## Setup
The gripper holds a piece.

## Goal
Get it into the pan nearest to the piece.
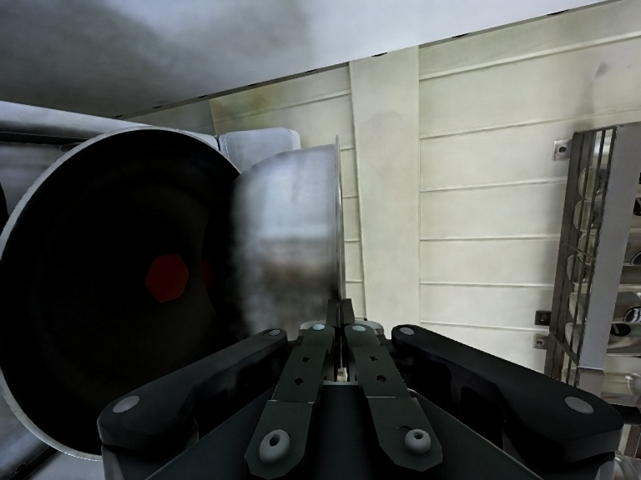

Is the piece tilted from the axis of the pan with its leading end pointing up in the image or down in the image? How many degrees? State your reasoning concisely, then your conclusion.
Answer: Leading end at (230, 256)
50 mm back along its center line: (278, 255)
If it were straight, that would be at (274, 256)
The difference has a component of 1.0 px up in the image
At about 1.02 px/mm, that's 1.0 / 1.02 = 1.0 mm
Its tail end leans asin(1.0 / 50) = 1° that way, so its leading end points down in the image
Answer: Down, 1°

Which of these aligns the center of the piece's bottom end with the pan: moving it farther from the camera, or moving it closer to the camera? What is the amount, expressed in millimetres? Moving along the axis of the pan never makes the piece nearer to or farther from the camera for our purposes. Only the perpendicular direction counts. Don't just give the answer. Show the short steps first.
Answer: Leading end at (230, 256), pan at (203, 277)
Gap along the axis ≈ 12.9 mm
Pushed straight in, it lands at (219, 257)
Its miss has a component of 15.5 px farther from the camera
Scale that way ≈ 0.71 px/mm
Offset = 15.5 / 0.71 = 21.8 mm
Answer: Closer, 21.8 mm

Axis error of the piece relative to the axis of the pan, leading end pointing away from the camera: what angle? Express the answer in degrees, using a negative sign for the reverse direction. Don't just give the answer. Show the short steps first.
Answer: If it were straight, the piece would be seen about 53° from end-on
It's seen about 65° from end-on
Its tail end leans 65 - 53 = 12° farther from the camera, so its leading end points closer to the camera
Answer: -12
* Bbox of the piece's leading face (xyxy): [200, 203, 250, 312]
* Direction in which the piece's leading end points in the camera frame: [-0.99, 0.03, 0.10]
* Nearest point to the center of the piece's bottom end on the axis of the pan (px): (214, 278)
